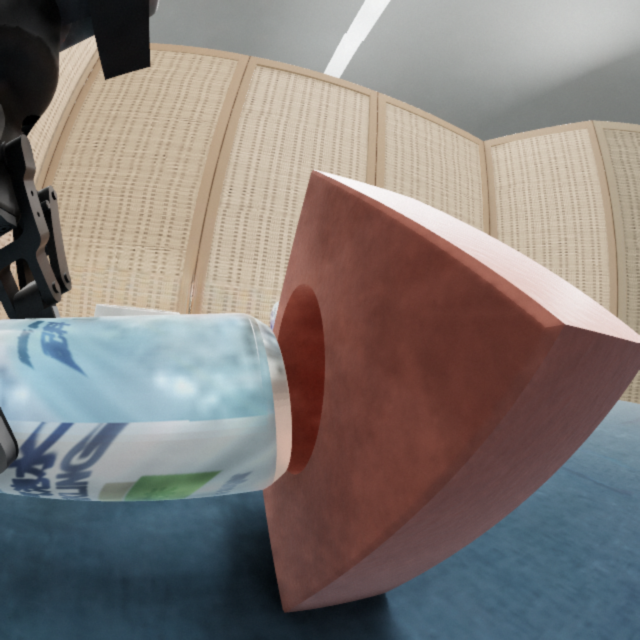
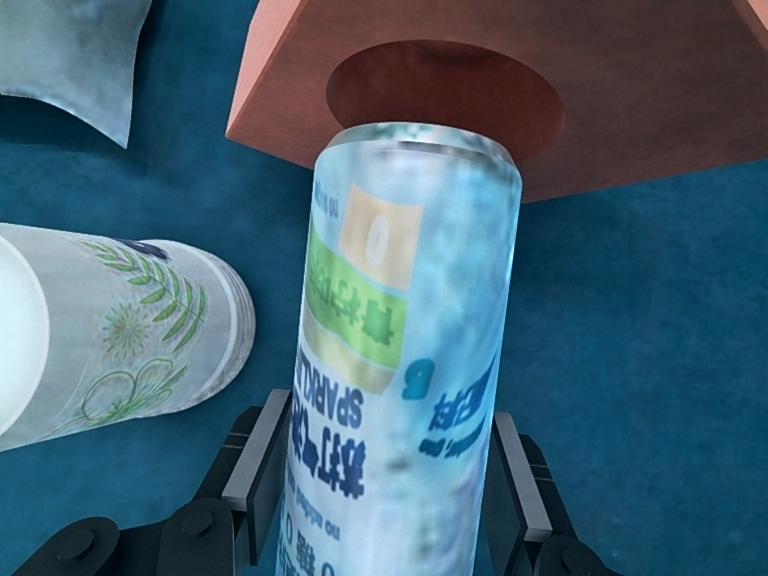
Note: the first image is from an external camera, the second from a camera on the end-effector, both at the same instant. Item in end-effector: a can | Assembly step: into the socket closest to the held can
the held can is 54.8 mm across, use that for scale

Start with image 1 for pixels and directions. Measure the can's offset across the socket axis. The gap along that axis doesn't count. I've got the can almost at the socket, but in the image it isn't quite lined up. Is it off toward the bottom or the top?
bottom

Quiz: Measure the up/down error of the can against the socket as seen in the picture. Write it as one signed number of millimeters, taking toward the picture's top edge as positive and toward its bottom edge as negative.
-7 mm

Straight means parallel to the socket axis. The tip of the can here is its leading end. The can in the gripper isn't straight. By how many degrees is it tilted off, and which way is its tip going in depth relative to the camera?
2.6°, tip away from the camera

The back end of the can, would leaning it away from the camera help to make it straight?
Yes

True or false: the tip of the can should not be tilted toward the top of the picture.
True

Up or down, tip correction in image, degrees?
Down 8.2°

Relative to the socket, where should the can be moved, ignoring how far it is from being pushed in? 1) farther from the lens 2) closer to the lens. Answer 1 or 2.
2
